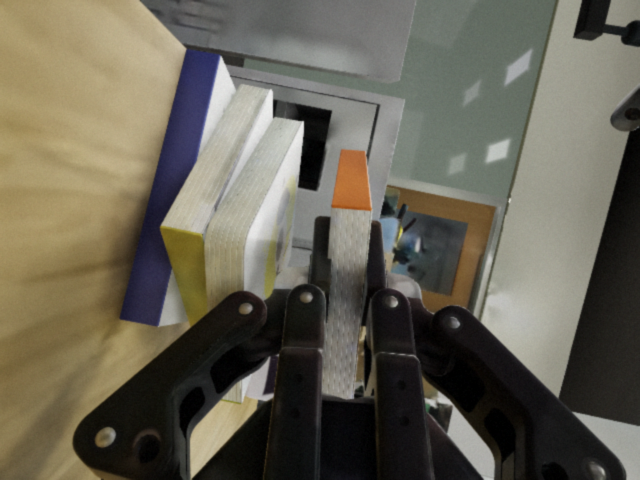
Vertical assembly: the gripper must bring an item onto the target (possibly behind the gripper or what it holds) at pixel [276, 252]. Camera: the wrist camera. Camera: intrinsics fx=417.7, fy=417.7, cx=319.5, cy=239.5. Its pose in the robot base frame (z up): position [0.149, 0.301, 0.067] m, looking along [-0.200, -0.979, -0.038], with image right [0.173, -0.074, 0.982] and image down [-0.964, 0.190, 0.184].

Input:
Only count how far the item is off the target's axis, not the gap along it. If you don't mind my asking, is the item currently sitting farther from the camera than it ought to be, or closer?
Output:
farther

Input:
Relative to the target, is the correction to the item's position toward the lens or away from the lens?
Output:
Toward the lens
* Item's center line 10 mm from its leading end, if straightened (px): (349, 264)

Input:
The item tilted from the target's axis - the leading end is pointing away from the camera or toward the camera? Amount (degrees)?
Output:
1.2° away

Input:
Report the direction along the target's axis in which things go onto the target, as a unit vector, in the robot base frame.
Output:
[0.00, 0.00, -1.00]
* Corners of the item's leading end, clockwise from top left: (338, 148), (329, 289), (316, 408), (327, 204)

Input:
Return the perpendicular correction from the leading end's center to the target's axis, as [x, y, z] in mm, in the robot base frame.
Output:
[2.8, 14.1, 0.0]
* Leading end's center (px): (329, 260)
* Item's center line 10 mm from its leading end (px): (349, 262)

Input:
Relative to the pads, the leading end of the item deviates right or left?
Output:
Left
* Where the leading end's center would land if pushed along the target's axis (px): (280, 251)
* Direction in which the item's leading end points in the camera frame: [-1.00, -0.07, 0.05]

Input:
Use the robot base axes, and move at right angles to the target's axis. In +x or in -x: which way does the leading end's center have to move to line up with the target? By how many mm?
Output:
2.8 mm +x
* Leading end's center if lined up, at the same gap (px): (328, 261)

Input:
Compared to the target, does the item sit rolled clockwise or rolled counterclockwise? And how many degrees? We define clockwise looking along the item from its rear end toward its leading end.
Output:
15.0° clockwise
